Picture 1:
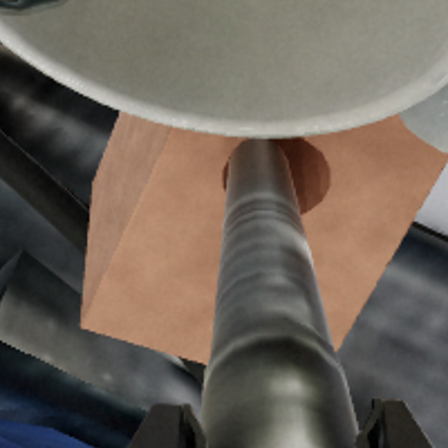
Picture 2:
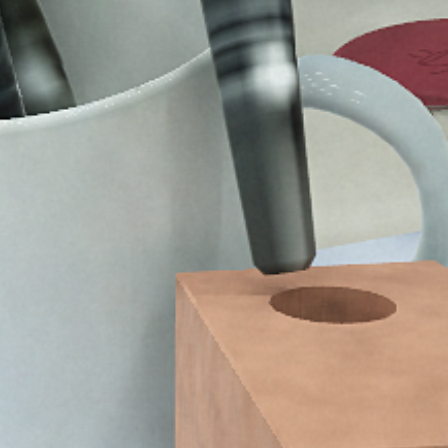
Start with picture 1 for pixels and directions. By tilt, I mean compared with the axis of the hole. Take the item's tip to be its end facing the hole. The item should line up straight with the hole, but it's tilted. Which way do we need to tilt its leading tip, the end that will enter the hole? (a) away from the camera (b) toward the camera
b
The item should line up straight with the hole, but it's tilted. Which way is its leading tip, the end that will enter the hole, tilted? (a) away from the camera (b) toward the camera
a
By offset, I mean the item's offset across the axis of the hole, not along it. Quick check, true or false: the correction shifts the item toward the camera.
False
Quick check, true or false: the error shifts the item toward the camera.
True
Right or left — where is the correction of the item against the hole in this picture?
Right
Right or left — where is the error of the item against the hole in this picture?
Left
